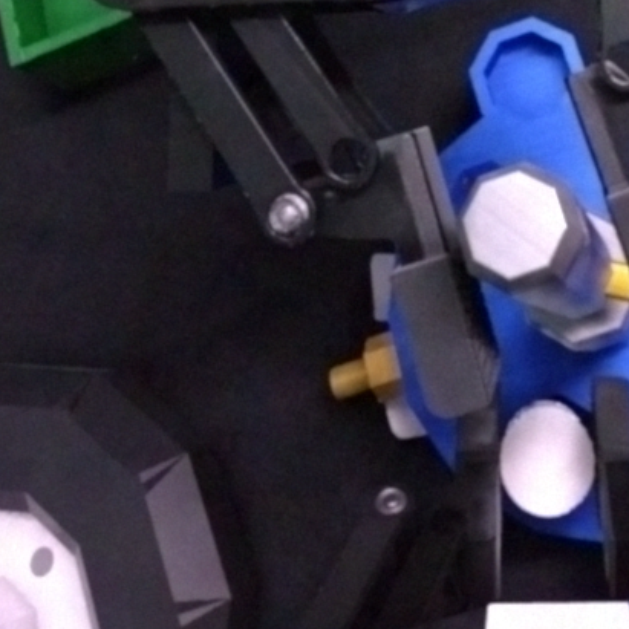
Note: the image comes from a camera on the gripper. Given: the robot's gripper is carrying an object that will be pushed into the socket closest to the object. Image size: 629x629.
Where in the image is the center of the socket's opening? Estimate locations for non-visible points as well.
(556, 444)
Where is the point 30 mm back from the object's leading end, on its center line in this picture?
(547, 460)
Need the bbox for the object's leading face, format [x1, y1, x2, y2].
[504, 400, 587, 495]
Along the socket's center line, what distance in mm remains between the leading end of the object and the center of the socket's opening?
Hard to tell from nearly end-on: probably 0 to 12 mm. A side view would settle it.
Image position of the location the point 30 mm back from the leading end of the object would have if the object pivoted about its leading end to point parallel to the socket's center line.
(526, 461)
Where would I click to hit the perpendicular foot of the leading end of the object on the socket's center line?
(555, 445)
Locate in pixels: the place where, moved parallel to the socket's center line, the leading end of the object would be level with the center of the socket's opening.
(547, 445)
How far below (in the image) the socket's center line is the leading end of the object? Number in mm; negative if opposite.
+0.3
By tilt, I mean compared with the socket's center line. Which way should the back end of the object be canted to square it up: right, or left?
It should be canted left.
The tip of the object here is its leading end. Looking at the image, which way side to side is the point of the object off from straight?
Left
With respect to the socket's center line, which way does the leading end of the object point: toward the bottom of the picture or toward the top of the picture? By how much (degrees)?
0°
